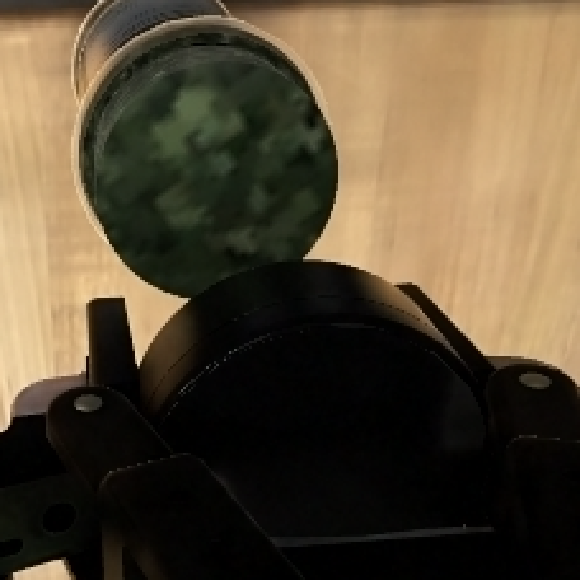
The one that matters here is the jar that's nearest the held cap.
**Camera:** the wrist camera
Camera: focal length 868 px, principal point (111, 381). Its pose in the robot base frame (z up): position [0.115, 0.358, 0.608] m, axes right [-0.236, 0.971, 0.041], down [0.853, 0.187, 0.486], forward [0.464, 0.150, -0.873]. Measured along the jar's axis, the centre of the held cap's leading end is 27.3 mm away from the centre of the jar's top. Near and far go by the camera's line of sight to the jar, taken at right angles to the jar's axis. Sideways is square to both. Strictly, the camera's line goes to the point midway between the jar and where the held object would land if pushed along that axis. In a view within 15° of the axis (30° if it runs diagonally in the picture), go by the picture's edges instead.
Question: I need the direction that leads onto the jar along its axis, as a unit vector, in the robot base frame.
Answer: [0.00, 0.00, -1.00]

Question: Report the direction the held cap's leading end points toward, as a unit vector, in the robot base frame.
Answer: [0.00, 0.00, -1.00]

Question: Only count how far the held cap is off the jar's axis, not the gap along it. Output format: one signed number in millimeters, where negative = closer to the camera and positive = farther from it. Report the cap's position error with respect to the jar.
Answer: 28.1

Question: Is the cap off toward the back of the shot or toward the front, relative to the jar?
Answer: Toward the back

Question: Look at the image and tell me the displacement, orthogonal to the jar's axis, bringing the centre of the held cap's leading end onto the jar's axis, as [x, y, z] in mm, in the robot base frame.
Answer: [-24.3, -14.7, 0.0]

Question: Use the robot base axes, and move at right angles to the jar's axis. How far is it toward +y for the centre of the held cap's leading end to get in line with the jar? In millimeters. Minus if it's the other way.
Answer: -14.7

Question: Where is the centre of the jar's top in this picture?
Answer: (217, 188)

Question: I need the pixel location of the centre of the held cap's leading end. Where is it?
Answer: (286, 407)

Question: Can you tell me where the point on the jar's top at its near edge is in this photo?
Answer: (166, 74)

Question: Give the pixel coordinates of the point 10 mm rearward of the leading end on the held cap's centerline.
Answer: (300, 441)

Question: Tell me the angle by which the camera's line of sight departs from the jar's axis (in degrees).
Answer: 19°

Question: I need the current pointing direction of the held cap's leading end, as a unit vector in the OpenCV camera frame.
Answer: [-0.04, -0.49, 0.87]

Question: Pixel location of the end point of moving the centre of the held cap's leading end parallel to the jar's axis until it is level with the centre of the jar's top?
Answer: (254, 331)

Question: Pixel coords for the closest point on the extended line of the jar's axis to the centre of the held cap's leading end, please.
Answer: (245, 244)

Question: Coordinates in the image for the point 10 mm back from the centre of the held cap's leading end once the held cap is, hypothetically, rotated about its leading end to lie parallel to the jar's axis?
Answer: (301, 441)
